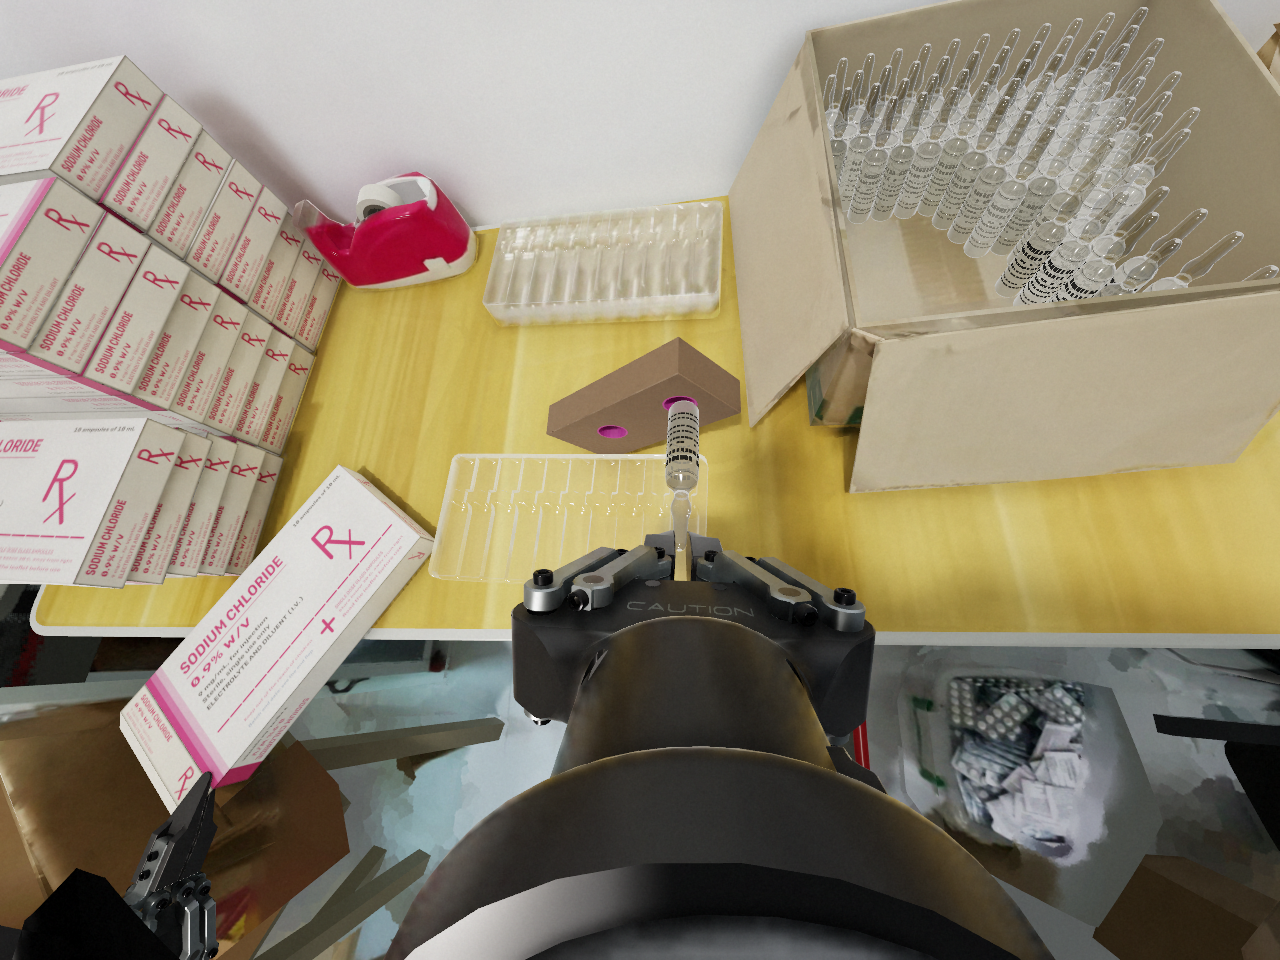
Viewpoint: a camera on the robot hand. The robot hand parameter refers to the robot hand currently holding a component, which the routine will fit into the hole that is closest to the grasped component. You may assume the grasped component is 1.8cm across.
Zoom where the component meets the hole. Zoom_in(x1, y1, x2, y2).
zoom_in(590, 380, 770, 560)
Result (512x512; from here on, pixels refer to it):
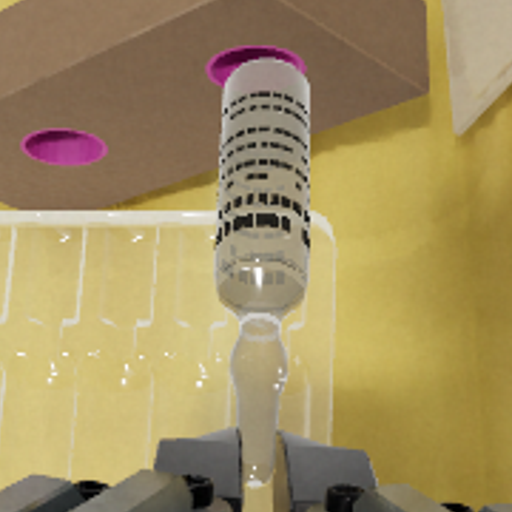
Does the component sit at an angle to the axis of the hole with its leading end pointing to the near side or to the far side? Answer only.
Far side
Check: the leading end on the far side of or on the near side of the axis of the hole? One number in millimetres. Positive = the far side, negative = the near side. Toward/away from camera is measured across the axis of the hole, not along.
-1.8
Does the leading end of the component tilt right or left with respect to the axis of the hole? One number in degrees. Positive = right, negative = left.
1
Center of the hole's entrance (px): (255, 70)
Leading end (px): (266, 86)
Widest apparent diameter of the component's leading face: 85 px
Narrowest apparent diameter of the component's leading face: 61 px
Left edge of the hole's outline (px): (210, 70)
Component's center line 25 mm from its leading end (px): (264, 176)
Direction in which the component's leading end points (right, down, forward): [0.08, -0.80, 0.60]
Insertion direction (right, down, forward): [0.04, -0.94, 0.33]
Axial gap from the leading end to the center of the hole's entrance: 4.9 mm
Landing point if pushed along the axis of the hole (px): (266, 65)
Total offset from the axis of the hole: 2.9 mm
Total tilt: 18 degrees
